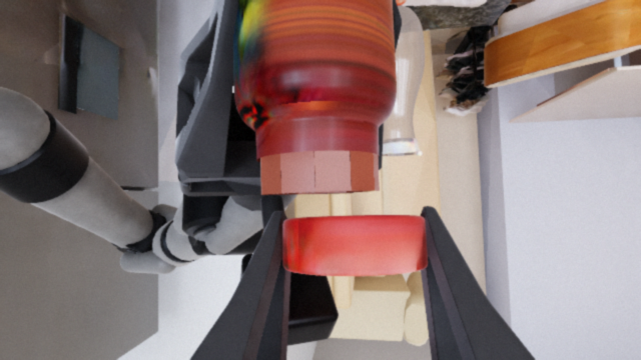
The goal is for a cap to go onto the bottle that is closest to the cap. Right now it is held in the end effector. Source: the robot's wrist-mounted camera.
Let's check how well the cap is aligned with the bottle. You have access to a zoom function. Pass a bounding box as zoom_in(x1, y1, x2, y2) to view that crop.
zoom_in(200, 20, 540, 360)
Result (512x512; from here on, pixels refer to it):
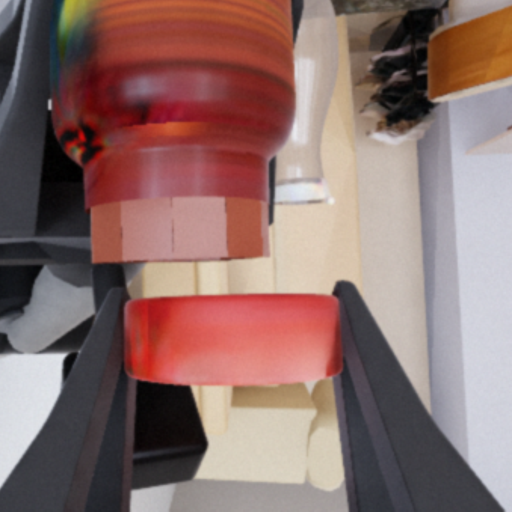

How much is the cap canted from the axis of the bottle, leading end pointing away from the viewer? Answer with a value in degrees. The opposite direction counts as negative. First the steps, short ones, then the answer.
If it were straight, the cap would be seen about 94° from end-on
It's seen about 88° from end-on
Its back end leans 94 - 88 = 6° toward the viewer, so its leading end points away from the viewer
Final answer: 6
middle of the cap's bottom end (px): (229, 297)
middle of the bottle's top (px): (179, 261)
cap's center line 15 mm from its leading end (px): (231, 366)
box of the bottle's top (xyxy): [91, 258, 269, 263]
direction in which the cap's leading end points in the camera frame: [-0.02, -0.99, 0.15]
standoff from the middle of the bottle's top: 8.6 mm
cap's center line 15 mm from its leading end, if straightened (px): (231, 365)
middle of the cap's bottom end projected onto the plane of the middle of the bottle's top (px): (228, 259)
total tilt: 6°
